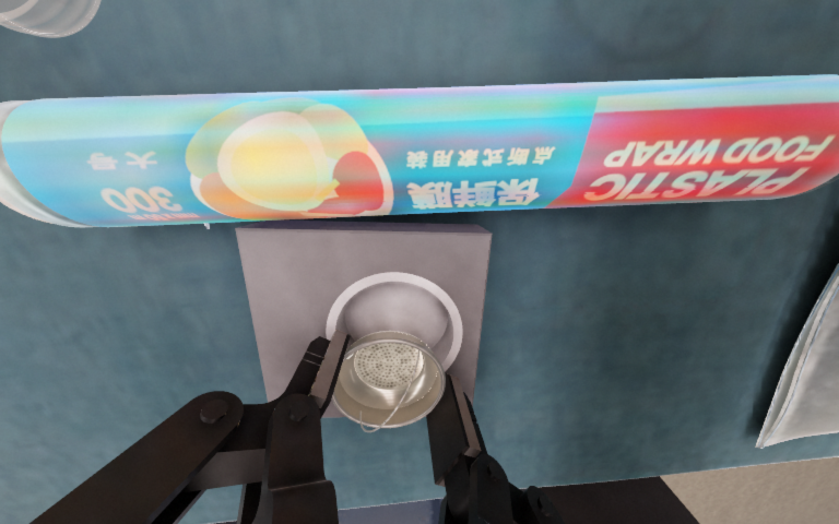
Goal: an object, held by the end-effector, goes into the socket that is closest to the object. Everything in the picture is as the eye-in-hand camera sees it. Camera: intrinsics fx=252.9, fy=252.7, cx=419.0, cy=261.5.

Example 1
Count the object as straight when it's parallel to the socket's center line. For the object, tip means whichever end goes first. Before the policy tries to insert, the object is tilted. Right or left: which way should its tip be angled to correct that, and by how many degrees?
Right, 3 degrees

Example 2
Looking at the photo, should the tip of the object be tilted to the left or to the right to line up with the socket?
To the right.

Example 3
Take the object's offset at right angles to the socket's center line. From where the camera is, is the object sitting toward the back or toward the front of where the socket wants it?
back

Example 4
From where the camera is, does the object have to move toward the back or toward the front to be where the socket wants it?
front

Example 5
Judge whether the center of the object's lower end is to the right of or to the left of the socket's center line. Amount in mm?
left, 1.4 mm

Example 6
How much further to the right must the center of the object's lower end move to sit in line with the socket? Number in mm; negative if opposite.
+1.4

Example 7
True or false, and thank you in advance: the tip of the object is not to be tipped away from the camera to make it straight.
False

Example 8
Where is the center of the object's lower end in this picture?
(389, 363)

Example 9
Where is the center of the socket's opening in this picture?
(395, 336)

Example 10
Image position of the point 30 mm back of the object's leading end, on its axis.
(387, 418)

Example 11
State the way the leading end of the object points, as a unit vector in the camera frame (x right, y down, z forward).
[-0.08, -0.35, 0.93]

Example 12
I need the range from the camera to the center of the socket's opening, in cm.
12.9 cm

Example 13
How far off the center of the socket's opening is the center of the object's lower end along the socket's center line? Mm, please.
1.4 mm

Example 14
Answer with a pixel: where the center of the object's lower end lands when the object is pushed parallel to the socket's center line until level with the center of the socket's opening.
(389, 361)

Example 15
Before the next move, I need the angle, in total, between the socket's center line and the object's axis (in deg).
4°
